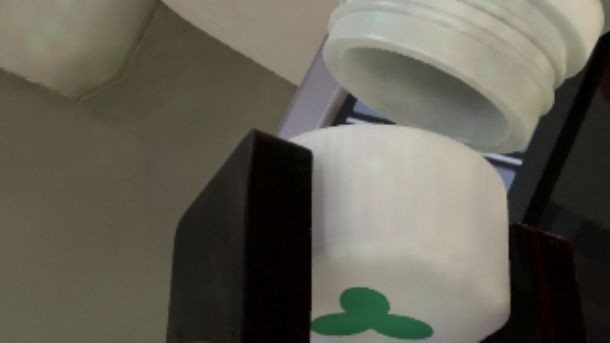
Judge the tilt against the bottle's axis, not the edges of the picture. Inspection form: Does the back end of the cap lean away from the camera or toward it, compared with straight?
The back end leans 18° toward the camera.
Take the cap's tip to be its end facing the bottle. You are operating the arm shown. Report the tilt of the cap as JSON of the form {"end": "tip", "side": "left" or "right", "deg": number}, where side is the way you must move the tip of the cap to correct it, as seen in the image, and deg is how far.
{"end": "tip", "side": "right", "deg": 20}
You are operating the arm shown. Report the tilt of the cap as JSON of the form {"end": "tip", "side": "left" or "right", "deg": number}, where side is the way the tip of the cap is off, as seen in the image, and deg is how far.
{"end": "tip", "side": "left", "deg": 20}
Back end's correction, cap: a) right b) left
b
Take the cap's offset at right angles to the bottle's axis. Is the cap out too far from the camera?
Yes
